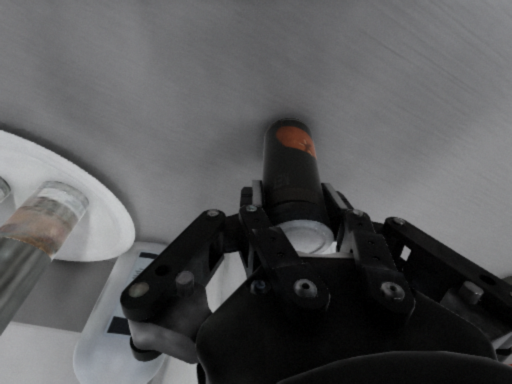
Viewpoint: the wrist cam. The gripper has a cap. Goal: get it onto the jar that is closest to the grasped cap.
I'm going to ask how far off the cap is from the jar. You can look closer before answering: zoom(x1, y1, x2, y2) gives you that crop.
zoom(240, 160, 370, 290)
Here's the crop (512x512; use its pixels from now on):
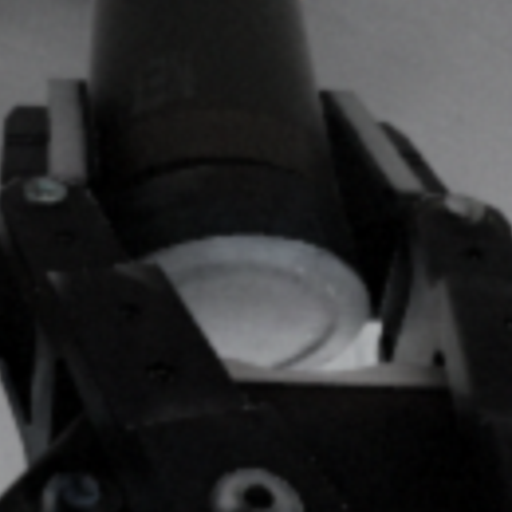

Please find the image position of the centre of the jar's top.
[209, 245]

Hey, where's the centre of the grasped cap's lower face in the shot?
[212, 252]

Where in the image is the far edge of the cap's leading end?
[216, 323]

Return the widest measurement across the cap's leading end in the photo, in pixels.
271 px

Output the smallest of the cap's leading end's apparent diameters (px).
157 px

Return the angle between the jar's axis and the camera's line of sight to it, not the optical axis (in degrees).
52.8°

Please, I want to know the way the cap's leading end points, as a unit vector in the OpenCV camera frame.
[-0.02, -0.73, 0.68]

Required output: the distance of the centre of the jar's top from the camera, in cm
15.3 cm

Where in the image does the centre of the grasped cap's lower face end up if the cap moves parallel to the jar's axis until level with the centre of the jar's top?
[212, 243]

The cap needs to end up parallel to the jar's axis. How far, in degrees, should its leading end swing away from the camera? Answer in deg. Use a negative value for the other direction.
1.4

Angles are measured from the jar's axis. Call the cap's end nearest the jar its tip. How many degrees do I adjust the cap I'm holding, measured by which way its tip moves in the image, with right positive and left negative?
4.2°

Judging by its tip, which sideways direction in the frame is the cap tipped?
Left
